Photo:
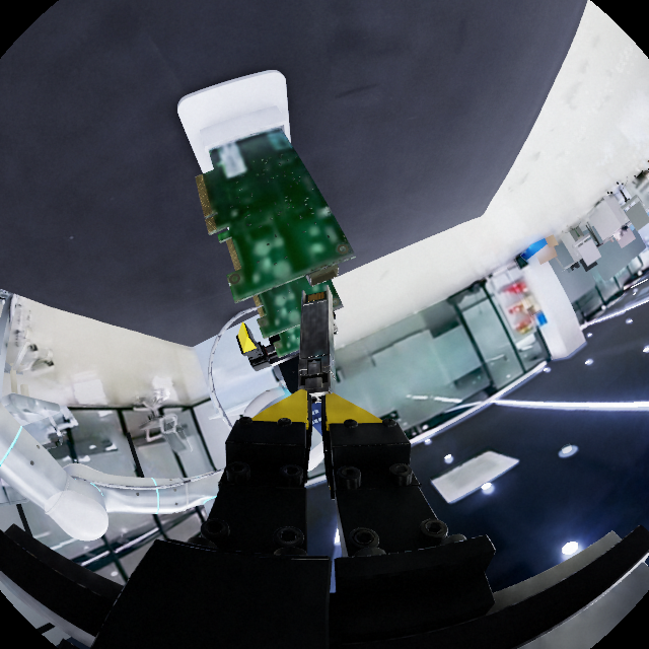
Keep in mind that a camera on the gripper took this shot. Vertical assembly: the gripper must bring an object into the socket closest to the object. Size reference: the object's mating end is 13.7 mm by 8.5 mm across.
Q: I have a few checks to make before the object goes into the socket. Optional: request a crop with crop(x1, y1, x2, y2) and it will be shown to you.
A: crop(290, 230, 420, 360)
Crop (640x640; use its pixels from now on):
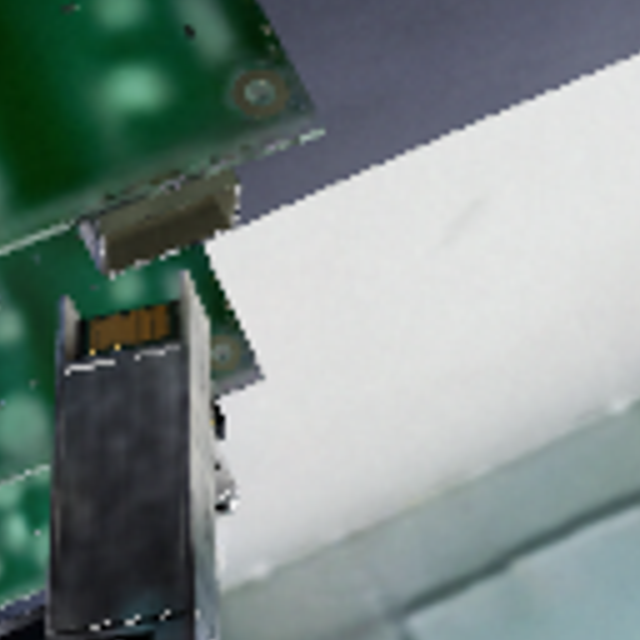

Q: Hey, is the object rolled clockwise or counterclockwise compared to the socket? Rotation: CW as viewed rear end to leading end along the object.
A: Counterclockwise

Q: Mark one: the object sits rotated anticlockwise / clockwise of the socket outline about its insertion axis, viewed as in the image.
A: anticlockwise

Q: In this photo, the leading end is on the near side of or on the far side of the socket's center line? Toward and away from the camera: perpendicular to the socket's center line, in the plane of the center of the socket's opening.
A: Far side

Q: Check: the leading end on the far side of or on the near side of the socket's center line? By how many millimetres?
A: 3.2 mm to the far side

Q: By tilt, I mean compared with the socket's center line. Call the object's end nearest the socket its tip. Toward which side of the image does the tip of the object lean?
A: Right

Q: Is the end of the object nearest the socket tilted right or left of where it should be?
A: right

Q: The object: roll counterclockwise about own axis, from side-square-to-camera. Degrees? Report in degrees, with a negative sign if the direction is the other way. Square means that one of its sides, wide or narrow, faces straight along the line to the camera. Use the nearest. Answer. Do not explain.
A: 16.9

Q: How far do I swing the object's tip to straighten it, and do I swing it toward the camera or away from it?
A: 24.5°, toward the camera

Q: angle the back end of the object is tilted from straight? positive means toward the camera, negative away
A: +24.5°
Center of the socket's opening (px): (170, 231)
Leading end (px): (134, 303)
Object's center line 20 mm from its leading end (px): (133, 461)
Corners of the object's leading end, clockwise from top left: (57, 290), (187, 263), (209, 317), (83, 342)
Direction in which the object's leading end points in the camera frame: [-0.01, -0.81, 0.58]
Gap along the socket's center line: 4.3 mm
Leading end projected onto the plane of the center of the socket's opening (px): (118, 268)
